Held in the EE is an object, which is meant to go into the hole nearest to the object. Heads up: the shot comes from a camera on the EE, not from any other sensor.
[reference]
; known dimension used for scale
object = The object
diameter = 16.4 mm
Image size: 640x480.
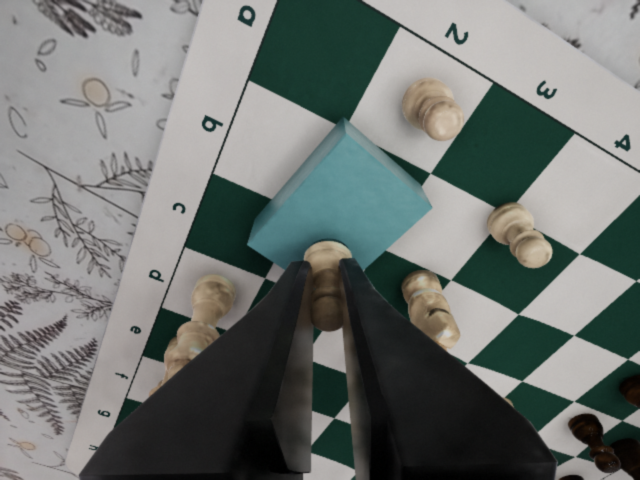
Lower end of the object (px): (327, 258)
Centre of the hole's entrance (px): (328, 258)
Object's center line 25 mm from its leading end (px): (328, 317)
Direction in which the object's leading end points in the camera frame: [0.01, -0.66, 0.75]
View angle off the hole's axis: 34 deg
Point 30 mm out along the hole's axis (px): (329, 313)
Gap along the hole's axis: 9.7 mm
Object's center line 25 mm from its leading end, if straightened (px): (328, 307)
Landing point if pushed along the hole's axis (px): (327, 243)
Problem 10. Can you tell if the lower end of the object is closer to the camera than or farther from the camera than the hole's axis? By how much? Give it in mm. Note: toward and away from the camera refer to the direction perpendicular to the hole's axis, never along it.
Closer, 6.5 mm
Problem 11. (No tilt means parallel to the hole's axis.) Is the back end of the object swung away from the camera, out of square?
Yes
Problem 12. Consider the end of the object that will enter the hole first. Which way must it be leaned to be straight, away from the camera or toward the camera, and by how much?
Away from the camera, 10°
